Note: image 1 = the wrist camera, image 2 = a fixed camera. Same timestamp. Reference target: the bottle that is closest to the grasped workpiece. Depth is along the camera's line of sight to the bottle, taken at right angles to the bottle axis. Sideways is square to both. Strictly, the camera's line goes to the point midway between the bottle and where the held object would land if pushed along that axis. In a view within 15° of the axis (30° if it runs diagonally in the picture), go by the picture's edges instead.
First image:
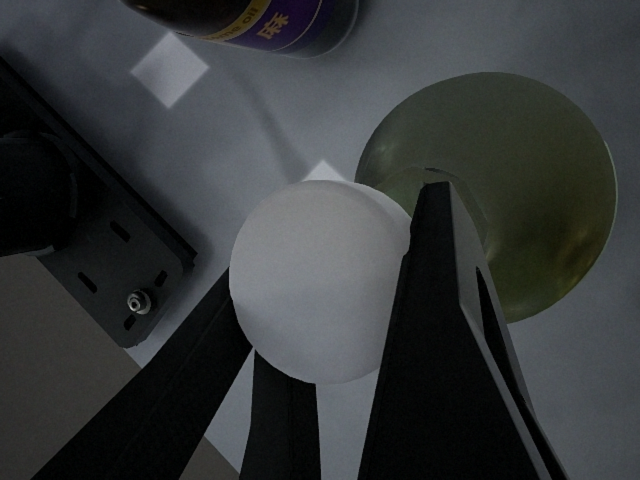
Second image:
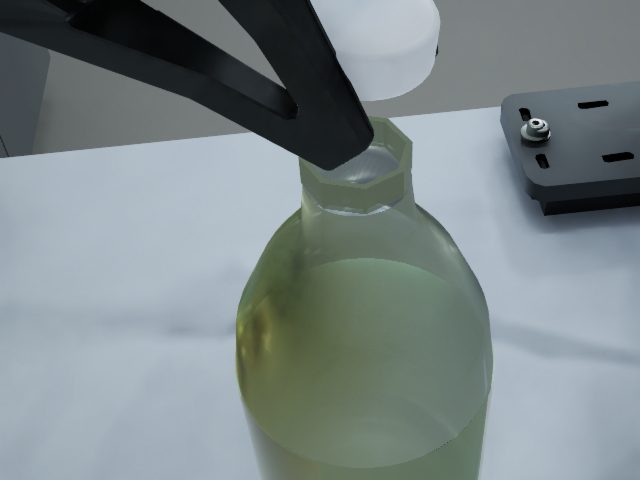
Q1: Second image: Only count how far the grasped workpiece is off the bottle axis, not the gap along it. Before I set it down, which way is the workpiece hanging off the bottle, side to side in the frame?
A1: Right
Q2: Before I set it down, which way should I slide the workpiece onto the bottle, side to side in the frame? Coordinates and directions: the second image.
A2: Left
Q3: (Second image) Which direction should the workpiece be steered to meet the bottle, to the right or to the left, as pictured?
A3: It should be steered to the left.
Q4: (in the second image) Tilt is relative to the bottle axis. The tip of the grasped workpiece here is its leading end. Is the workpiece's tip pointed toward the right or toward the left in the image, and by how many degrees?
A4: Toward the left, 5°
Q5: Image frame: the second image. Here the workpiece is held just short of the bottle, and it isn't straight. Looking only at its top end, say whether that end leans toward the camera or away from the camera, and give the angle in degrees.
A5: Toward the camera, 3°
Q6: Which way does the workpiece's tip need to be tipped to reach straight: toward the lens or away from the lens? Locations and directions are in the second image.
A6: Toward the lens, by 3°.
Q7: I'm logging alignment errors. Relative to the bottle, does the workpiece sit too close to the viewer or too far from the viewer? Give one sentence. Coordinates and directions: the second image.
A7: It sits too far from the viewer.
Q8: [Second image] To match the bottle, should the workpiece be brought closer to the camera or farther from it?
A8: Closer
